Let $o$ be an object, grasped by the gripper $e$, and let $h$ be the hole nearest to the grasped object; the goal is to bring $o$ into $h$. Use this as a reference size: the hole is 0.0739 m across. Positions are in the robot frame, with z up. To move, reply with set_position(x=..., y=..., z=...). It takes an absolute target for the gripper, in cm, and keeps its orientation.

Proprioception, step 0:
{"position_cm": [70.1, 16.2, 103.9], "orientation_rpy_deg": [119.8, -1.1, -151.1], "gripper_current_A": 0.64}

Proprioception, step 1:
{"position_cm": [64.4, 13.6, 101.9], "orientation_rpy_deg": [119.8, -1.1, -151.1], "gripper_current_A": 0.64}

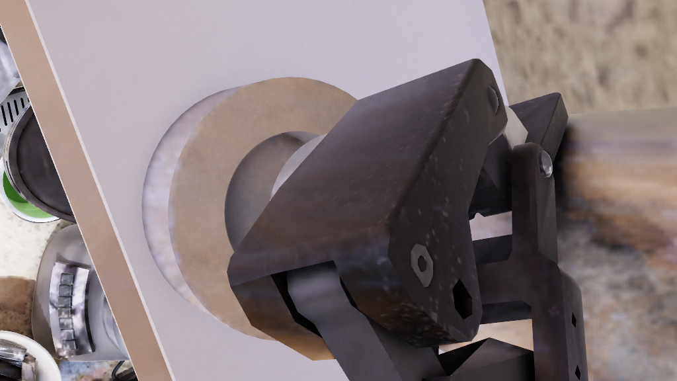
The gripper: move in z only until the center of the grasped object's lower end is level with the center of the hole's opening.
set_position(x=64.4, y=13.6, z=98.5)

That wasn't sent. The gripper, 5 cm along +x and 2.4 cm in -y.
set_position(x=69.4, y=11.2, z=101.9)
